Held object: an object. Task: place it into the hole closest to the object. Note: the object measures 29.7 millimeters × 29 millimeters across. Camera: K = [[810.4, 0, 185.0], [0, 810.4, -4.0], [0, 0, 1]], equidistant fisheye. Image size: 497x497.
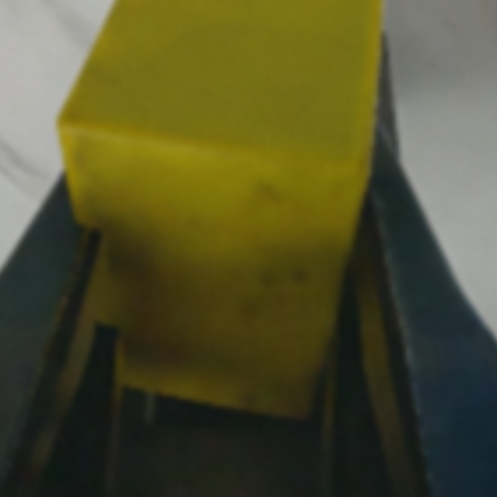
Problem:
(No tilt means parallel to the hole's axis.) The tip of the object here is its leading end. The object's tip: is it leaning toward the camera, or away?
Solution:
toward
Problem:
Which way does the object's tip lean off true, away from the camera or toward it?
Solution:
Toward
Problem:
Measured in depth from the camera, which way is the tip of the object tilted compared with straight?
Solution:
Toward the camera
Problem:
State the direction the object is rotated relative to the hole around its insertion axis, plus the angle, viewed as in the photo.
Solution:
clockwise, 9°
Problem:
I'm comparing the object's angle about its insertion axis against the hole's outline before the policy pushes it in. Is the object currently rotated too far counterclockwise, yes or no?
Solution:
No.
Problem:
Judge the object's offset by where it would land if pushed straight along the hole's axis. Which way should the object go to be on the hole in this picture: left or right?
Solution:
right
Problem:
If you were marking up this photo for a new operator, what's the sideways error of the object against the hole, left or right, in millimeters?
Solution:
Left, 4.4 mm
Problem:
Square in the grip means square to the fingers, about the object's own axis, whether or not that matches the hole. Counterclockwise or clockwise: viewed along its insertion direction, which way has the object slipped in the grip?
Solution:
It has slipped clockwise in the grip.
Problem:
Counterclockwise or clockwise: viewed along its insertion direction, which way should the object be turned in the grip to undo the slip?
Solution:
It should be turned counterclockwise in the grip.
